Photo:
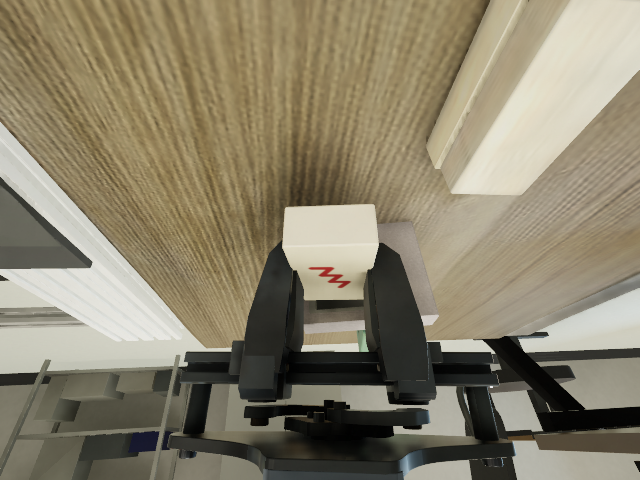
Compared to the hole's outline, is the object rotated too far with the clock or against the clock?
with
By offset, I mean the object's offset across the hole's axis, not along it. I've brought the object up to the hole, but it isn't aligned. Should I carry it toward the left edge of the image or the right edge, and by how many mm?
The right edge, 5 mm
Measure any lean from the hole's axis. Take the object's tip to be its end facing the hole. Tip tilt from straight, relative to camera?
7° away from the camera.
